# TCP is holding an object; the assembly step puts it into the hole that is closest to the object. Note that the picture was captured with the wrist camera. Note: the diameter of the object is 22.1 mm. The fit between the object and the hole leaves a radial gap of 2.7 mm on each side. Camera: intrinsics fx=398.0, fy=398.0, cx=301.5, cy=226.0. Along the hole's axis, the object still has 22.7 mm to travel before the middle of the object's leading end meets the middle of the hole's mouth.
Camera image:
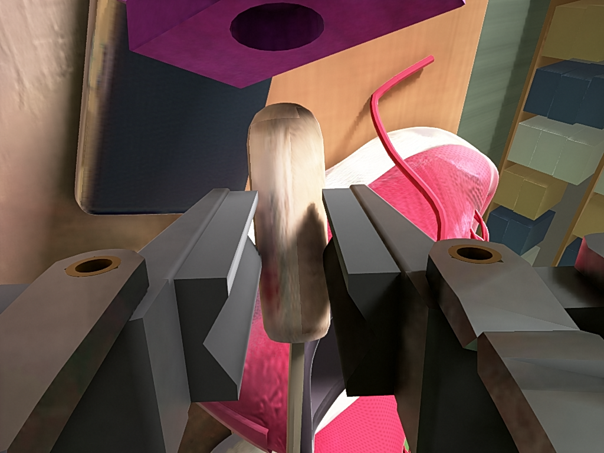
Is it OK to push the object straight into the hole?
Yes. It's lined up and straight, so guide it straight in.
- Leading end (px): [282, 105]
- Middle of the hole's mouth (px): [277, 29]
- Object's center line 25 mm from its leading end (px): [288, 191]
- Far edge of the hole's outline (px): [279, 51]
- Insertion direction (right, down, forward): [-0.07, -1.00, 0.01]
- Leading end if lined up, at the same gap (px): [282, 106]
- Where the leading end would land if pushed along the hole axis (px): [277, 28]
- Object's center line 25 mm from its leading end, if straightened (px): [288, 190]
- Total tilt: 2°
